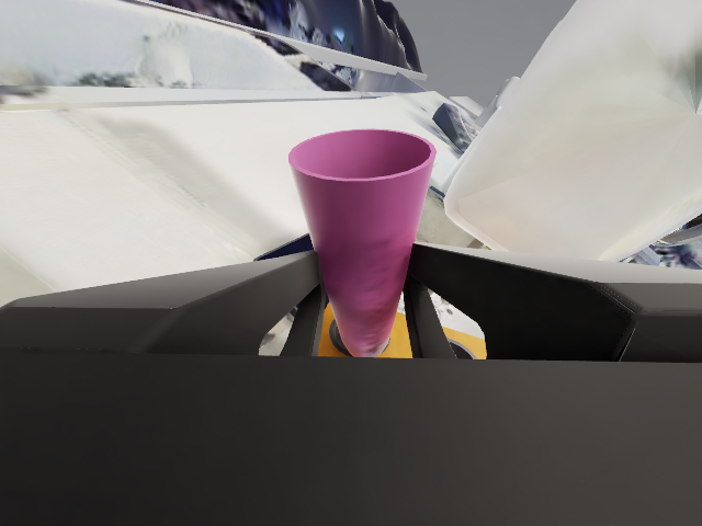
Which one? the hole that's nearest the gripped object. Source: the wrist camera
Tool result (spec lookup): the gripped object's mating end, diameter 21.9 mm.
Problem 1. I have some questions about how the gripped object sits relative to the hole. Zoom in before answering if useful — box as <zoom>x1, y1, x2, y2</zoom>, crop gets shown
<zoom>200, 140, 500, 440</zoom>
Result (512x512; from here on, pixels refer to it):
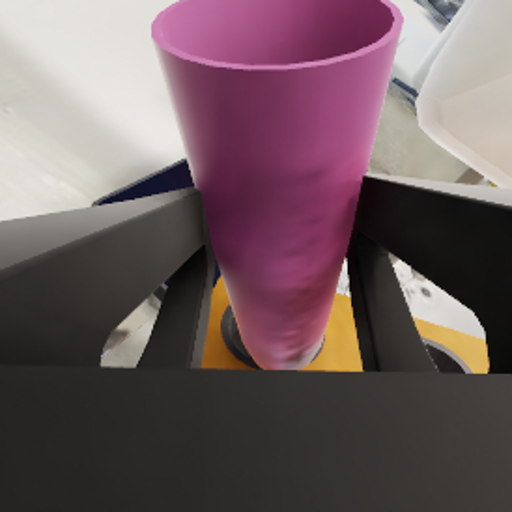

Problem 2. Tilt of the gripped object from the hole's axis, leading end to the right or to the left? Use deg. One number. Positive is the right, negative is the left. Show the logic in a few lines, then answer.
Leading end at (282, 345)
50 mm back along its center line: (280, 198)
If it were straight, that would be at (316, 188)
The difference has a component of 32.5 px to the left
At about 5.08 px/mm, that's 32.5 / 5.08 = 6.4 mm
Its tail end leans asin(6.4 / 50) = 7° that way, so its leading end points to the right
=> +7

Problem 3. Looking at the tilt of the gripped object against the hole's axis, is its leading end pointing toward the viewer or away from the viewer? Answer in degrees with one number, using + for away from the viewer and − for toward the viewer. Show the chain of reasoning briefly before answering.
If it were straight, the gripped object would be seen about 39° from end-on
It's seen about 33° from end-on
Its tail end leans 39 - 33 = 6° toward the viewer, so its leading end points away from the viewer
=> +6

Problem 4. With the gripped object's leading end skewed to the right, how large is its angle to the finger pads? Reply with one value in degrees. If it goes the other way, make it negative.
+1

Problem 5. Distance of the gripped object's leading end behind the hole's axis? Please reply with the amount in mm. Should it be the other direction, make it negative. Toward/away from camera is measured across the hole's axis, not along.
-8.4

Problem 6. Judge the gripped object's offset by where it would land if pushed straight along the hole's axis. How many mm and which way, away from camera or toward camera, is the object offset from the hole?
8.4 mm toward the camera.

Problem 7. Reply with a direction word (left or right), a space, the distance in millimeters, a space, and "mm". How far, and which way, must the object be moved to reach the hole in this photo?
left 3.5 mm
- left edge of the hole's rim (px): (229, 317)
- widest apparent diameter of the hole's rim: 90 px
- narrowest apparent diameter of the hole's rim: 71 px
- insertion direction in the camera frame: [-0.10, 0.80, 0.59]
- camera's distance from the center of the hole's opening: 13.9 cm
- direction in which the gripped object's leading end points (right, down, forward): [0.04, 0.76, 0.65]
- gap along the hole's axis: 3.9 mm
